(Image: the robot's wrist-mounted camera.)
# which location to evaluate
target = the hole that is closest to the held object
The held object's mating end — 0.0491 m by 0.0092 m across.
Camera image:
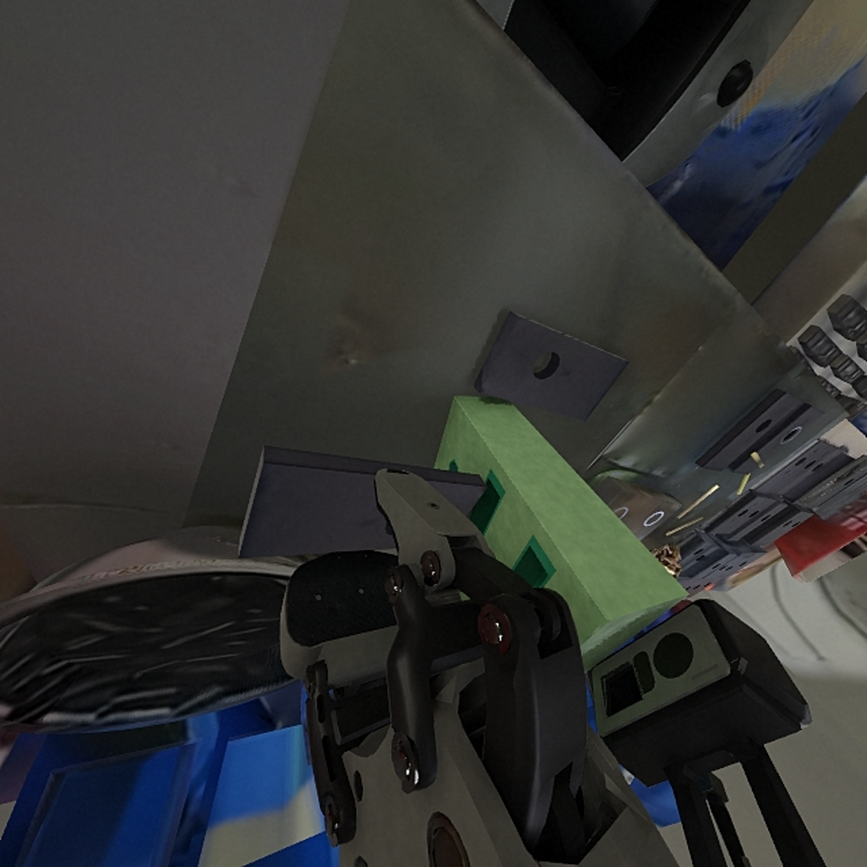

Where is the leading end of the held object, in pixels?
x=461, y=511
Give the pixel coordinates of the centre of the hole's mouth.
x=478, y=521
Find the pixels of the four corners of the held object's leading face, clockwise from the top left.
x=479, y=474, x=487, y=486, x=445, y=545, x=439, y=532
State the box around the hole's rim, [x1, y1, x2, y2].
[461, 477, 500, 560]
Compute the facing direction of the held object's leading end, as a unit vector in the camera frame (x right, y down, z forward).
[0.82, 0.14, 0.56]
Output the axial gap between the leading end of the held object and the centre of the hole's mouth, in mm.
7.9
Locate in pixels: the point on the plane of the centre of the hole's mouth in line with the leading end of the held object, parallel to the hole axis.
x=474, y=510
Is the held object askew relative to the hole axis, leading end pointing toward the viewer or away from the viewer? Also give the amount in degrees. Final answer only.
15.0 deg away
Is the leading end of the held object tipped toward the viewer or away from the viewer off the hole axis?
away
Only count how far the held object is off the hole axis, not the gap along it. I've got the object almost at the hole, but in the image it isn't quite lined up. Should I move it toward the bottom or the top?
bottom
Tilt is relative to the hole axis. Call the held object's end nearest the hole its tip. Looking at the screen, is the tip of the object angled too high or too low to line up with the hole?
Too low
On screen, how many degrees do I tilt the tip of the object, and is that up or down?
4.9°, up
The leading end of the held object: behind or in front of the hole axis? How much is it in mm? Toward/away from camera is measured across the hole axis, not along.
3.7 mm behind
